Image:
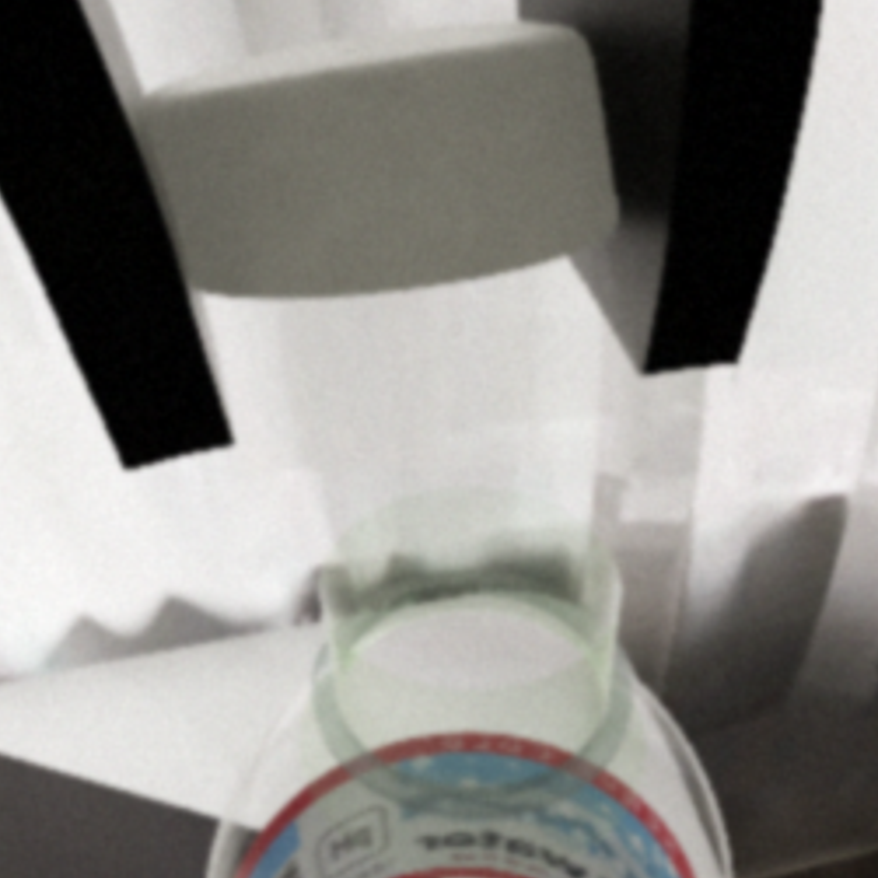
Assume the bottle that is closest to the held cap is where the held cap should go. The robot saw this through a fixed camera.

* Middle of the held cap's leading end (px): (393, 223)
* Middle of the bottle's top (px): (471, 674)
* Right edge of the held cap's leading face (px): (614, 203)
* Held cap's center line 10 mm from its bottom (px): (356, 68)
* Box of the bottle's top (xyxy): [313, 568, 633, 807]
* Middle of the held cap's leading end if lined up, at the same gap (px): (442, 222)
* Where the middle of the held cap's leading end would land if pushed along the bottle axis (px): (437, 669)

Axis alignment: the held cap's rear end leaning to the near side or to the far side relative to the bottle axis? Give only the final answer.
Far side

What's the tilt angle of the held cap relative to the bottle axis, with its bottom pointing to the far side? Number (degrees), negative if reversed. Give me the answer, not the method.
-5

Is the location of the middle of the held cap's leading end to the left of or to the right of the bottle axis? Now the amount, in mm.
3.0 mm left

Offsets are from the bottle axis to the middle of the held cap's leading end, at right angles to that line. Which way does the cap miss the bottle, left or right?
left

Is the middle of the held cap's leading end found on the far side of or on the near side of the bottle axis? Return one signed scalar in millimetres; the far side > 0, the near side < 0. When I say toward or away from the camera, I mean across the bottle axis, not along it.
0.6
